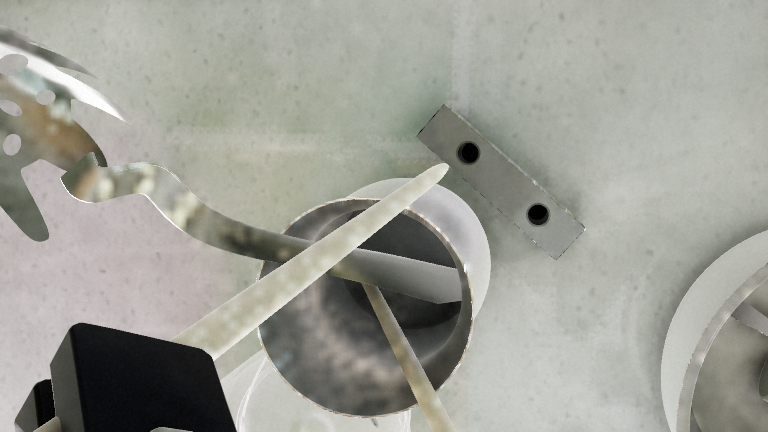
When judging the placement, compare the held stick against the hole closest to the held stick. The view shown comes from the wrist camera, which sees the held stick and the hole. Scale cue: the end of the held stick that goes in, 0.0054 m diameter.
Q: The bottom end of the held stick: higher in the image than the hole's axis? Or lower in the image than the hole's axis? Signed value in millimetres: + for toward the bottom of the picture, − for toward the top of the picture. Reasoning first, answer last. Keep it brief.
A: Leading end at [445, 166], hole at [468, 153]
Gap along the axis ≈ 111.6 mm
Pushed straight in, it lands at [464, 159]
Its miss has a component of 6.8 px toward the bottom of the picture
Scale that way ≈ 2.14 px/mm
Offset = 6.8 / 2.14 = 3.2 mm
=> 3.2

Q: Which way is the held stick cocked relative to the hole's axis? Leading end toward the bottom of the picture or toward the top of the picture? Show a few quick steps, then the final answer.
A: Leading end at [445, 166]
50 mm back along its center line: [409, 192]
If it were straight, that would be at [431, 171]
The difference has a component of 21.8 px toward the bottom of the picture
At about 3.37 px/mm, that's 21.8 / 3.37 = 6.5 mm
Its tail end leans asin(6.5 / 50) = 7° that way, so its leading end points toward the top of the picture
=> Up

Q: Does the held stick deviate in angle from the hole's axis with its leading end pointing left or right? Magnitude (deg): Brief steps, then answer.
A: Leading end at [445, 166]
50 mm back along its center line: [409, 192]
If it were straight, that would be at [431, 171]
The difference has a component of 22.6 px left
At about 3.36 px/mm, that's 22.6 / 3.36 = 6.7 mm
Its tail end leans asin(6.7 / 50) = 8° that way, so its leading end points right
=> 8° right
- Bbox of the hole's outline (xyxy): [457, 142, 478, 163]
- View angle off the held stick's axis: 15°
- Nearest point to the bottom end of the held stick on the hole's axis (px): [450, 157]
